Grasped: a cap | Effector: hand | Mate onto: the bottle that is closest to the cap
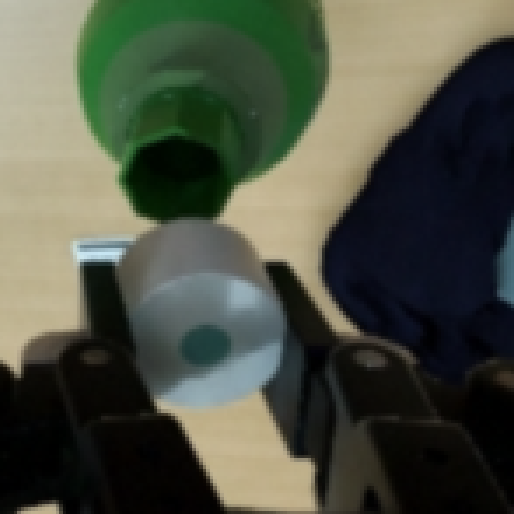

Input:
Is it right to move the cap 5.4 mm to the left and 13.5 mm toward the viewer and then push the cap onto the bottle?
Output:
Not yet. Swing the cap's rear end 13.3° to the left and 5.6° away from the viewer, pivoting on its leading end. Then make that move, and guide it straight on.

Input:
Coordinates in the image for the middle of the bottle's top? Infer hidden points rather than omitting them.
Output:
(176, 180)

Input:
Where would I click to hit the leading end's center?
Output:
(186, 281)

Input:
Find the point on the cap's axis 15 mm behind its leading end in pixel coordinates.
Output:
(199, 327)

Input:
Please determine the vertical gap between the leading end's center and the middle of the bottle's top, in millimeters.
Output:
15.8

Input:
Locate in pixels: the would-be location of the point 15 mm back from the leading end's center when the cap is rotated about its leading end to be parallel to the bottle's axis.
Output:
(179, 330)

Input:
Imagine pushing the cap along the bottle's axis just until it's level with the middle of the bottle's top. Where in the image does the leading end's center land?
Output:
(193, 237)
